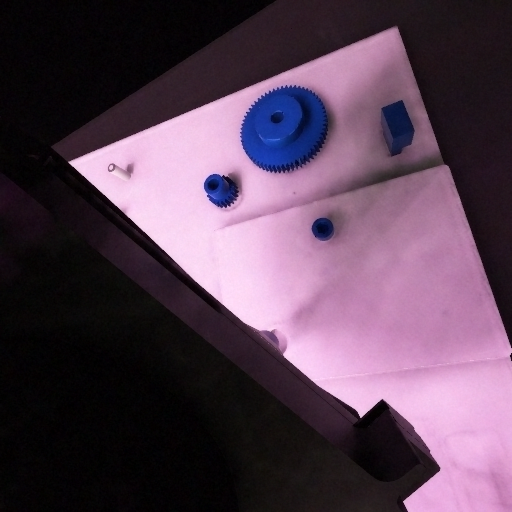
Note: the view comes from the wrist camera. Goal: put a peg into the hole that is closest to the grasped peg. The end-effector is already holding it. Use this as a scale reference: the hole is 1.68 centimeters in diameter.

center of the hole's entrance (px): (273,342)
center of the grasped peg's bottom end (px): (265,344)
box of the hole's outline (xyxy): [261, 328, 287, 356]
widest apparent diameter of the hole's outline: 29 px
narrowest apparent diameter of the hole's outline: 26 px
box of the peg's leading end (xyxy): [250, 329, 279, 359]
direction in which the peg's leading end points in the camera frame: [0.20, 0.00, 0.98]
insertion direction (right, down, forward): [0.33, 0.17, 0.93]
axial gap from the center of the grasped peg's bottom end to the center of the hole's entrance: 27.4 mm
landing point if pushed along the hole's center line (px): (278,340)
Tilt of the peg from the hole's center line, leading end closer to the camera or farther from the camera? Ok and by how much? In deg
Hard to tell from this view: somewhere between 12° closer and 20° farther. A closer look or another angle would help.
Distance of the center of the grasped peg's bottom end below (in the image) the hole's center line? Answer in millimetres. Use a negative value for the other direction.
-0.3
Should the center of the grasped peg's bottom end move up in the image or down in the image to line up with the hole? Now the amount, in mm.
down, 0.3 mm
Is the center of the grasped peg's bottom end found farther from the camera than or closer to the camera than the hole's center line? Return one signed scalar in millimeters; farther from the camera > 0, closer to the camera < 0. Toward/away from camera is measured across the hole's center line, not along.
-3.2
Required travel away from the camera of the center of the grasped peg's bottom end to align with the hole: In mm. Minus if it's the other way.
3.2
